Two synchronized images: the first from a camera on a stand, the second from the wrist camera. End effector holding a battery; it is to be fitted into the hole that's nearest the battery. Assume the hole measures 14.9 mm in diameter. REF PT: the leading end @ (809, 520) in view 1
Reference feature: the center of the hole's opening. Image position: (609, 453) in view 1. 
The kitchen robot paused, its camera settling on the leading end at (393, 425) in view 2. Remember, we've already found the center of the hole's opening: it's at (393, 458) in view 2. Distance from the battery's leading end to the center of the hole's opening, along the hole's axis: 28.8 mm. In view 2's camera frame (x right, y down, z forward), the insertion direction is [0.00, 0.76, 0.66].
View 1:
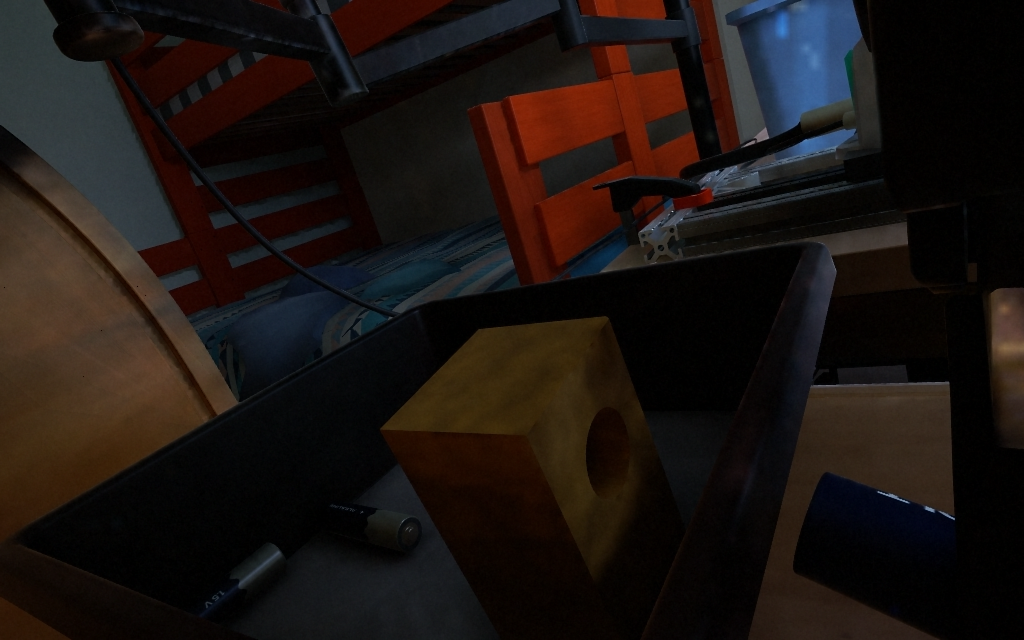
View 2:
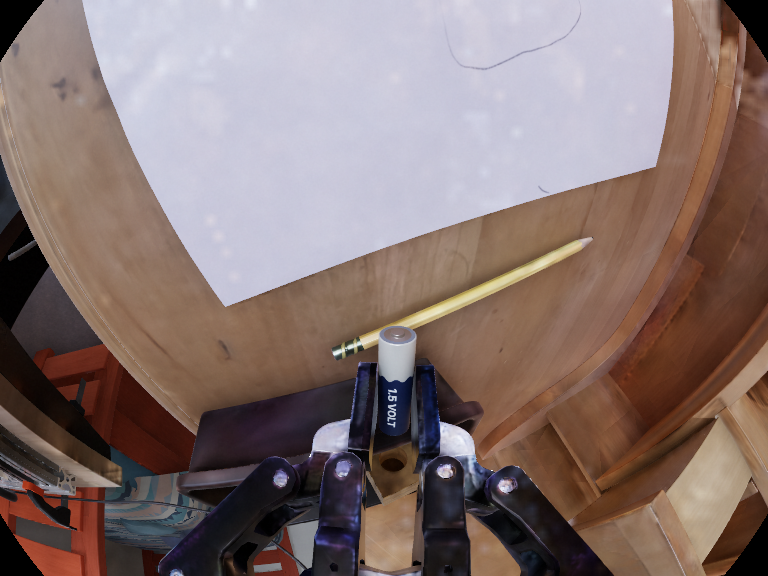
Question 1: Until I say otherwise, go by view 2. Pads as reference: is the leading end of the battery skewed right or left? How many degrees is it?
right, 0.9°
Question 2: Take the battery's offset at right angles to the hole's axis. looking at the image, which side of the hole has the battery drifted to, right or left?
left
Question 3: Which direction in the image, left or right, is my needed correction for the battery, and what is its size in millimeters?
Right, 0.9 mm
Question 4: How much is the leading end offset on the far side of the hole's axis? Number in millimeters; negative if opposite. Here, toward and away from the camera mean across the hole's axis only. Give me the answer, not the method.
+7.6
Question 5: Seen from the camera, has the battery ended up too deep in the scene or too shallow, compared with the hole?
Too deep
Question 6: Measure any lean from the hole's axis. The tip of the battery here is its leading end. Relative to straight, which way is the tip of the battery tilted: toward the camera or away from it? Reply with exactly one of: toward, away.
toward
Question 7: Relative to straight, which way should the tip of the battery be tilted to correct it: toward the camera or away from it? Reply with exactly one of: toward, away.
away
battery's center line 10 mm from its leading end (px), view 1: (895, 556)
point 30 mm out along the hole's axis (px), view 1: (812, 464)
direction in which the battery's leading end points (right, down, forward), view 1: [-0.78, -0.24, 0.58]
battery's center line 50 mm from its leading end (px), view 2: (397, 332)
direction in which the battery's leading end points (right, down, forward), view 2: [-0.01, 0.92, 0.38]
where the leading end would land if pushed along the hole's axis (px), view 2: (392, 445)
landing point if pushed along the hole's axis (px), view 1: (615, 499)
